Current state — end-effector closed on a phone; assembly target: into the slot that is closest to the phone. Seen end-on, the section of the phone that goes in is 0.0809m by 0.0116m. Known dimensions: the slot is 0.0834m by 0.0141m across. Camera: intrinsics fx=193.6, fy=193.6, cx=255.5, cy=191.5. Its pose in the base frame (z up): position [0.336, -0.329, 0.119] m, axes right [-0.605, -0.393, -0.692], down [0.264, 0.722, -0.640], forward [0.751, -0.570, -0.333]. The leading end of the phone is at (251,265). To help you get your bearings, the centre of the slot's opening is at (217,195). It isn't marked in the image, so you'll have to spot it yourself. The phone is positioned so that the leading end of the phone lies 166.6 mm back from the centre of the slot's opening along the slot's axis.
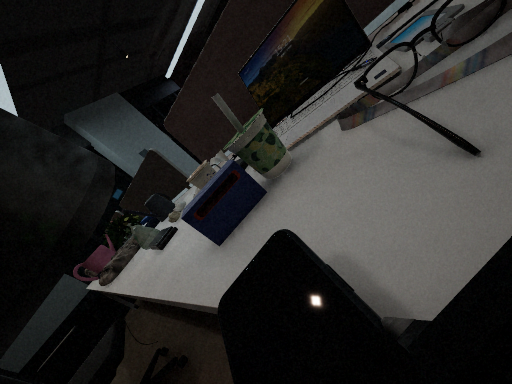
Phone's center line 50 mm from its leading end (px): (286,331)
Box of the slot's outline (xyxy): [196, 174, 237, 216]
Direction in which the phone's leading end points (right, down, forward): [-0.39, -0.37, 0.84]
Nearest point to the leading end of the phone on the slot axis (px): (240,240)
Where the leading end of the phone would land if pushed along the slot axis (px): (222,208)

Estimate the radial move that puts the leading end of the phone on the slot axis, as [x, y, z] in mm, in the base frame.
[-5.5, -8.4, 20.0]

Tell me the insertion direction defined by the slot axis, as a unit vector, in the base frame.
[0.83, -0.55, 0.00]

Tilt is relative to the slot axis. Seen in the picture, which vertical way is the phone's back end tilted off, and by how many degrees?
Down, 12.0°

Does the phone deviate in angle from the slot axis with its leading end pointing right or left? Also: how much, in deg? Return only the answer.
Left, 6.6°

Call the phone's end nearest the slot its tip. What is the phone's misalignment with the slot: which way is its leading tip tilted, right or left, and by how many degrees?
Left, 6.6 degrees

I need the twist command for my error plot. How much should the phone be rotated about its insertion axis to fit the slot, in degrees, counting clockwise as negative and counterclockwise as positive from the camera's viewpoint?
-5.6°

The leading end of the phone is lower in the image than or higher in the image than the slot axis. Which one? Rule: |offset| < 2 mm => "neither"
Lower

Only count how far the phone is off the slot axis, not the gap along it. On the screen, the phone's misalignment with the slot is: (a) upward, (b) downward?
(b) downward
